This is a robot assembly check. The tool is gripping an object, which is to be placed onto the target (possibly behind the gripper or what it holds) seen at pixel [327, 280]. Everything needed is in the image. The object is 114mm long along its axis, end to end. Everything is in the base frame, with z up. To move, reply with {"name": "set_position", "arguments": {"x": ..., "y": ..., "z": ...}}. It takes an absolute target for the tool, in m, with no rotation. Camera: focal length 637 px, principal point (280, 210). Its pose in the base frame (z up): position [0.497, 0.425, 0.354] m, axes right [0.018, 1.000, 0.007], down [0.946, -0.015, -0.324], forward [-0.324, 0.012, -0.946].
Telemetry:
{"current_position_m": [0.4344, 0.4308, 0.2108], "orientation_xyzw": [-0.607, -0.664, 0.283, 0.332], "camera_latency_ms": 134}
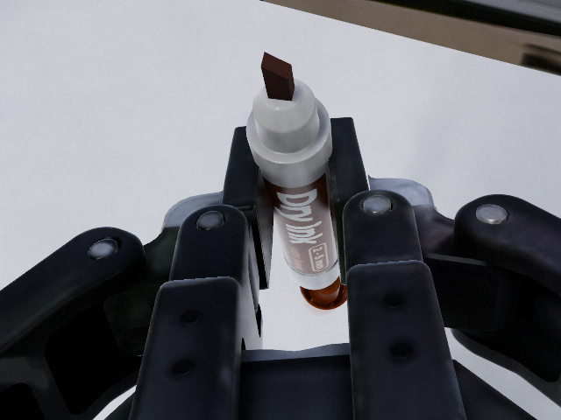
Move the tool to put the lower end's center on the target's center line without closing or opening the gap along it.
{"name": "set_position", "arguments": {"x": 0.4395, "y": 0.4348, "z": 0.2108}}
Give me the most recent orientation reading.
[-0.607, -0.664, 0.283, 0.332]
